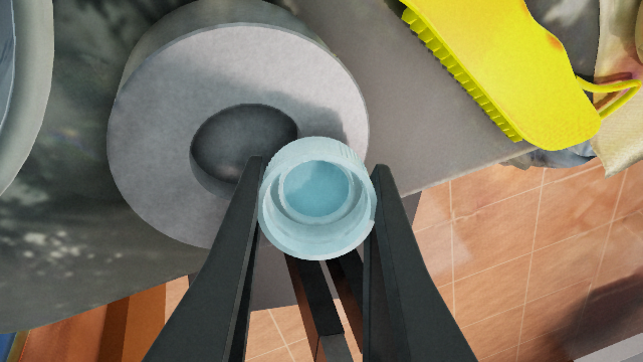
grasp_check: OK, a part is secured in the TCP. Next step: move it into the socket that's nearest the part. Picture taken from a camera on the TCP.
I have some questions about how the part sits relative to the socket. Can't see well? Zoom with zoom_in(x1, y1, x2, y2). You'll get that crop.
zoom_in(130, 2, 490, 362)
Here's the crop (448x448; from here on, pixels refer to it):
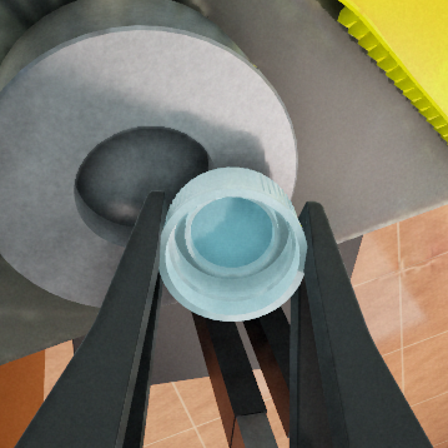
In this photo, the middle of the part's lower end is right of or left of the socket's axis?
right
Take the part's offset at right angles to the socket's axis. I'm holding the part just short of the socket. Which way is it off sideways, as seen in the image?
Right.
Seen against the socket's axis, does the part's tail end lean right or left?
left
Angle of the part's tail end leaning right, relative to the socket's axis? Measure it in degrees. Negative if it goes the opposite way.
-11
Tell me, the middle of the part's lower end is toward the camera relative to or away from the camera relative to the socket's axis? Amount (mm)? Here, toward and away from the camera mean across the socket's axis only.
12.9 mm away
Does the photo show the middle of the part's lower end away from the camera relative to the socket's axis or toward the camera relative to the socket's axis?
away
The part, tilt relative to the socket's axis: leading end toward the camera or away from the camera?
away
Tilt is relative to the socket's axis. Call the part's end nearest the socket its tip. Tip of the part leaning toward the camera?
No
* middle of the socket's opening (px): [148, 192]
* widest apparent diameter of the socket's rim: 144 px
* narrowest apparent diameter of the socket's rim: 122 px
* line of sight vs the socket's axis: 32°
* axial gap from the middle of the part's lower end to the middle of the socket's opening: 5.8 mm
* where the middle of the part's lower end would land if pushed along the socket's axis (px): [225, 213]
